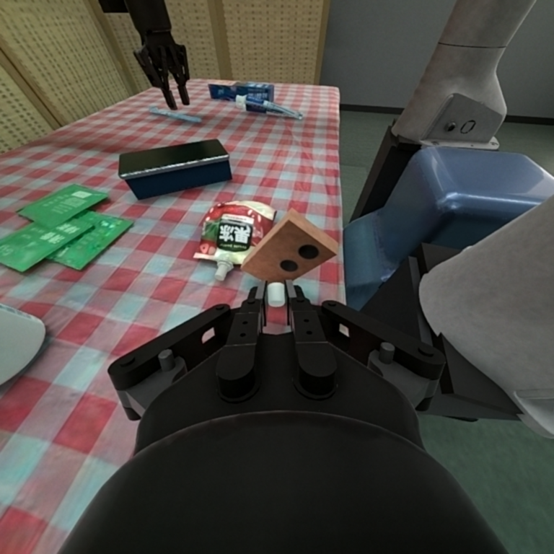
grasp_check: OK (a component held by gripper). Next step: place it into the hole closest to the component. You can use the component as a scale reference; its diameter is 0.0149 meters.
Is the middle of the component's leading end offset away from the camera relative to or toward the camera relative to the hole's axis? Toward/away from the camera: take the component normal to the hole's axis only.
away

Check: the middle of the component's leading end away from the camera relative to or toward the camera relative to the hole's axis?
away

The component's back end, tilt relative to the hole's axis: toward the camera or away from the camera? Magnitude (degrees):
2° away

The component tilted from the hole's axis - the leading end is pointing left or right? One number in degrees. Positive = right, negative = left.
-13

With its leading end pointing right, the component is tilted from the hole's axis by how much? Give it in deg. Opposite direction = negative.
-13
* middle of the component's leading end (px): (276, 286)
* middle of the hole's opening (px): (288, 266)
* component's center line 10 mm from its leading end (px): (276, 297)
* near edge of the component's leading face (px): (277, 282)
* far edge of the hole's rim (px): (287, 271)
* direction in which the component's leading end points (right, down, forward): [-0.02, -0.86, 0.52]
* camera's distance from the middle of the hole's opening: 16.9 cm
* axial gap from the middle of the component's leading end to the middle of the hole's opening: 22.0 mm
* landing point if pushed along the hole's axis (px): (281, 266)
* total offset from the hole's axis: 7.9 mm
